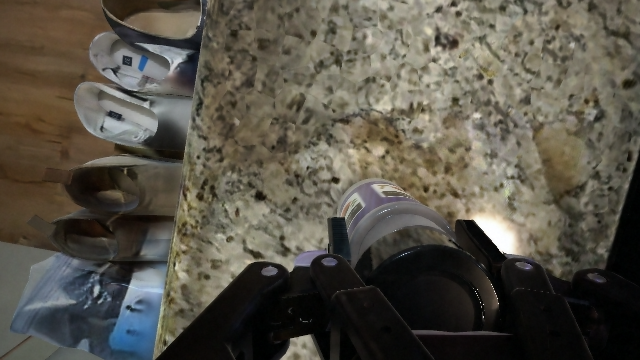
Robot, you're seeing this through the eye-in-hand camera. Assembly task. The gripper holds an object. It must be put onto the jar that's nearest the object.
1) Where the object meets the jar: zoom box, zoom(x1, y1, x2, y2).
zoom(290, 120, 530, 360)
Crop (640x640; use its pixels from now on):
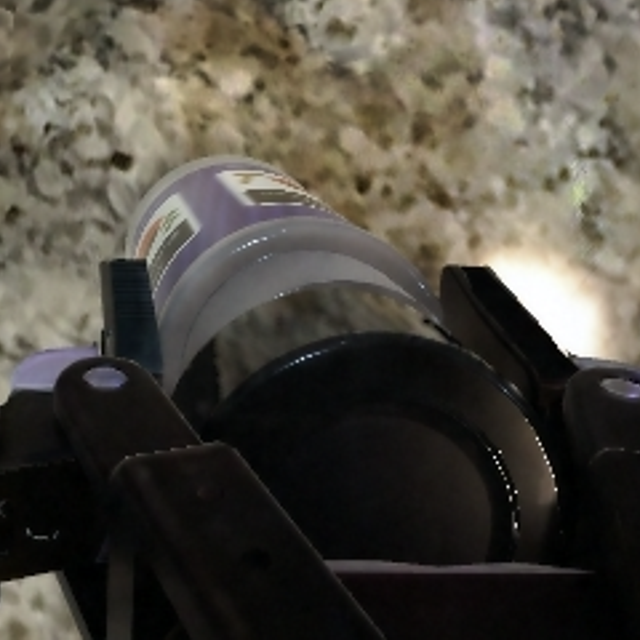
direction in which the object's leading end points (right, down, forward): [-0.01, -0.11, 0.99]
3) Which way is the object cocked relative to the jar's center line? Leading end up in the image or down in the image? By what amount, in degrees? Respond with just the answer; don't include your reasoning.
1.0 degrees down
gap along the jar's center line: 6.7 mm
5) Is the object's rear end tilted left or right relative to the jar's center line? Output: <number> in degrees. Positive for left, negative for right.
0.2
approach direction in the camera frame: [-0.01, -0.13, 0.99]
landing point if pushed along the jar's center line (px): (316, 434)
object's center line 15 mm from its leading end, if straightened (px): (359, 505)
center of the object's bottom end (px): (327, 453)
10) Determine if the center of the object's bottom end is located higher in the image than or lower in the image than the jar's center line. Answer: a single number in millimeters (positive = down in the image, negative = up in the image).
2.5
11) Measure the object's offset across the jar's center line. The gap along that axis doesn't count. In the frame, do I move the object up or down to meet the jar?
up
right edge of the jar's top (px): (477, 416)
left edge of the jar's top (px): (195, 417)
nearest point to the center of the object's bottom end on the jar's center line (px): (349, 435)
